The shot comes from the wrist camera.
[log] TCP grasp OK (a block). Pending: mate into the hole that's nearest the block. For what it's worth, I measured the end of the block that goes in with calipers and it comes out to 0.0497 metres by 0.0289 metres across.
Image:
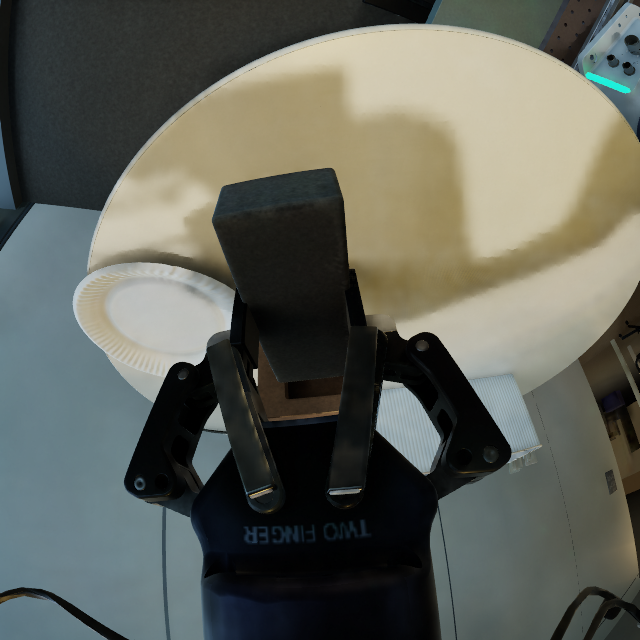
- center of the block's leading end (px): (314,361)
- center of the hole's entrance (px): (319,377)
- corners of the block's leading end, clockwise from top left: (277,348), (348,339), (354,375), (278,385)
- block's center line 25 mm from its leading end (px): (309,340)
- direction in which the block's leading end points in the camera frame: [0.10, 0.62, 0.78]
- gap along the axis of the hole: 0.0287 m
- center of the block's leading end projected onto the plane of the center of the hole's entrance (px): (318,380)
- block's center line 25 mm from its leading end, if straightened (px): (309,341)
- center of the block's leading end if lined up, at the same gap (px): (314,358)
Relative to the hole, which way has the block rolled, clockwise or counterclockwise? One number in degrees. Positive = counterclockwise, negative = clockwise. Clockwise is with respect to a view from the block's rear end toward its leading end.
1
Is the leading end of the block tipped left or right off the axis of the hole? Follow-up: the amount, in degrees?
0°
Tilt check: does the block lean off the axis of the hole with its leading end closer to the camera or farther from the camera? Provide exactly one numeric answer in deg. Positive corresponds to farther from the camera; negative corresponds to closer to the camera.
-3
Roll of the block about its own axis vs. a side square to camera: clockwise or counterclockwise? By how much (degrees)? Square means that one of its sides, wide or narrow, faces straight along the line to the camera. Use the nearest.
6° clockwise
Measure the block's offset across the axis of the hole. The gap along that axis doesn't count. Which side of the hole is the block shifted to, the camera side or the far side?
The camera side, 2.3 mm.
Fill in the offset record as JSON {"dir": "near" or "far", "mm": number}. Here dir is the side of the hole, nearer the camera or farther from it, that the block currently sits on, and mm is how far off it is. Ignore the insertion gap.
{"dir": "near", "mm": 2.3}
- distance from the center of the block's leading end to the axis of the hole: 0.0025 m
